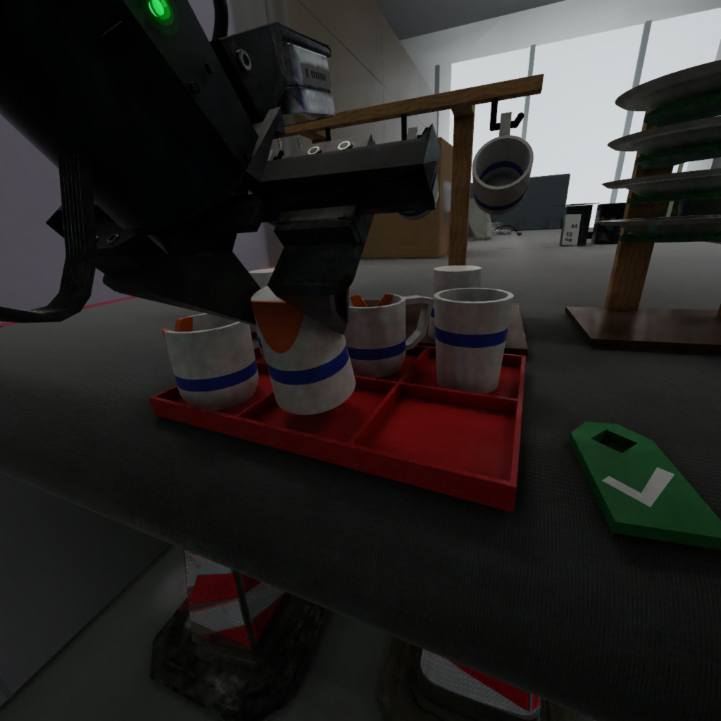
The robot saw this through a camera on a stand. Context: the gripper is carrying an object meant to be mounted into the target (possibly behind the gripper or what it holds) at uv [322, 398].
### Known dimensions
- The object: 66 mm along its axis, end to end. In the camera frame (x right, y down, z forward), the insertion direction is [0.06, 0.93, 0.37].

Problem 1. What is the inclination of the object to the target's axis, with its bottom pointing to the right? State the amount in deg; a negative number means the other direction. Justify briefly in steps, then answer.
Bottom at (315, 387)
50 mm back along its center line: (298, 317)
If it were straight, that would be at (306, 311)
The difference has a component of 9.1 px to the left
At about 1.75 px/mm, that's 9.1 / 1.75 = 5.2 mm
Its back end leans asin(5.2 / 50) = 6° that way, so its bottom points to the right
Answer: 6
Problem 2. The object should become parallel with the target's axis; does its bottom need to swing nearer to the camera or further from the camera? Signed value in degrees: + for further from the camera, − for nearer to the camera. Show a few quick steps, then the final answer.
If it were straight, the object would be seen about 64° from end-on
It's seen about 55° from end-on
Its back end leans 64 - 55 = 9° nearer to the camera, so its bottom points further from the camera
Answer: -9
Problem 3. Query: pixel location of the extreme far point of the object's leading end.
(313, 366)
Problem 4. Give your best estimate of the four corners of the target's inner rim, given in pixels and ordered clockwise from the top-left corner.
(237, 416), (306, 369), (396, 383), (347, 442)
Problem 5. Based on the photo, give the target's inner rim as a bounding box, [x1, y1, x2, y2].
[237, 369, 396, 442]
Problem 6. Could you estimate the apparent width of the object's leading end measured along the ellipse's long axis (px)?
82
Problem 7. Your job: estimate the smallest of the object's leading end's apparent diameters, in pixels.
47
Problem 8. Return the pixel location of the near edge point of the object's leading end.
(319, 413)
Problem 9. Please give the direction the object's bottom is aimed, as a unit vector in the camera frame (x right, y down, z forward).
[0.13, 0.84, 0.53]
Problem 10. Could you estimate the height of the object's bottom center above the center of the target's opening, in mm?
9.1
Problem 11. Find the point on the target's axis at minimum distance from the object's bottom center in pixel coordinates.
(321, 386)
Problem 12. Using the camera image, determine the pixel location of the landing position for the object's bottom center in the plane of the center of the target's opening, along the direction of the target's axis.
(317, 400)
